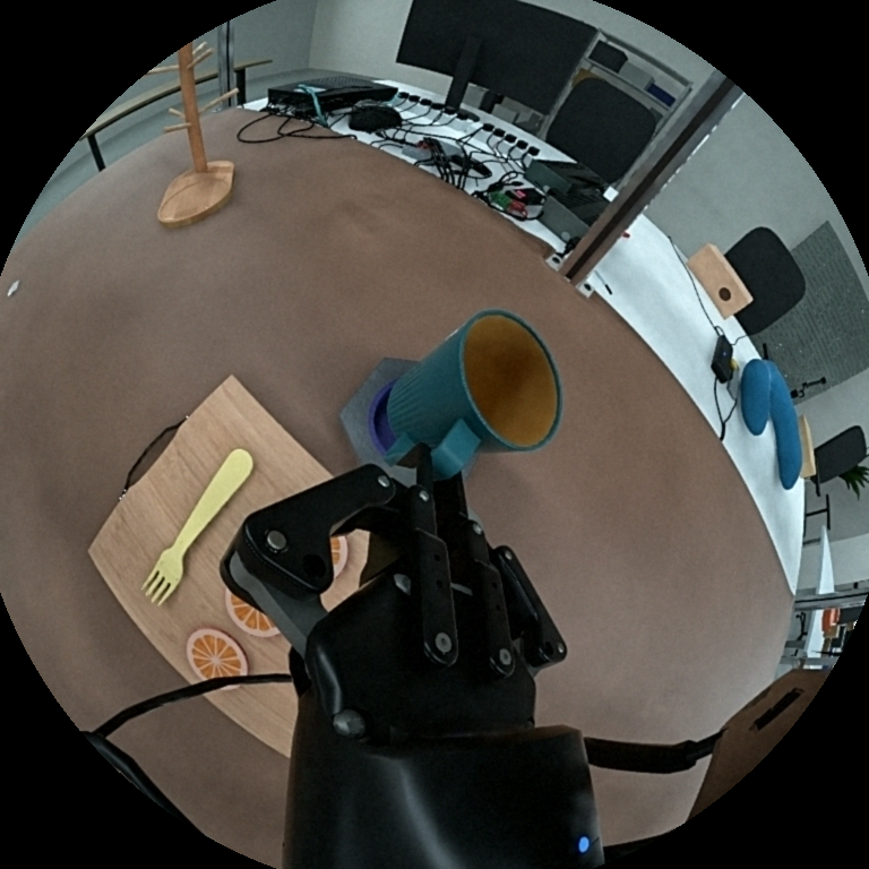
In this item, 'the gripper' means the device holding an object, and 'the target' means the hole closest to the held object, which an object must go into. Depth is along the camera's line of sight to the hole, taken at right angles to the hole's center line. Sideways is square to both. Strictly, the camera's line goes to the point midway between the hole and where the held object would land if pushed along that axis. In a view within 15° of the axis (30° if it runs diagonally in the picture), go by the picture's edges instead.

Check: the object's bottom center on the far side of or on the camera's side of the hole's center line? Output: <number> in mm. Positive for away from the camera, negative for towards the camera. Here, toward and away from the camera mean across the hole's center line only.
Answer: 2.8
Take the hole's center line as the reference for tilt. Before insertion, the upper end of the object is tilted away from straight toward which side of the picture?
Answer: Right
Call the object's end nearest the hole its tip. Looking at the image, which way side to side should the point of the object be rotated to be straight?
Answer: Right
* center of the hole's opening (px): [419, 421]
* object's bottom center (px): [426, 413]
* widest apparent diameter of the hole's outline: 91 px
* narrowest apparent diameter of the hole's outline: 84 px
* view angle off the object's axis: 34°
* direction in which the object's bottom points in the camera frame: [-0.53, 0.16, 0.83]
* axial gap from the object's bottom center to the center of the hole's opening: 13.9 mm
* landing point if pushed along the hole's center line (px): [423, 420]
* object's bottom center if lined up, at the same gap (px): [423, 415]
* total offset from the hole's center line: 3.3 mm
